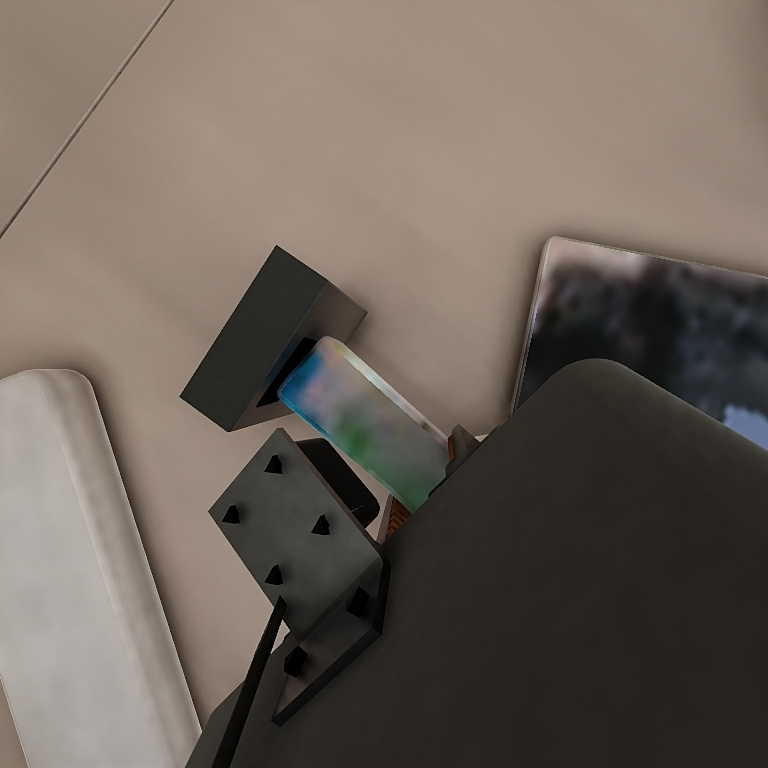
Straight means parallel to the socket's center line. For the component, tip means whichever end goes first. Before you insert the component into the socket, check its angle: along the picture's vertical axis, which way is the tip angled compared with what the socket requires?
Up
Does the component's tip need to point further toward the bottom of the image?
Yes
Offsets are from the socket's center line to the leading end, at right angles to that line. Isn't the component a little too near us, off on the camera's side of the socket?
No
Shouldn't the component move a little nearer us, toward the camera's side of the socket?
Yes
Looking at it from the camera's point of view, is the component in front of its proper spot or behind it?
behind
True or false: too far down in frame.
False
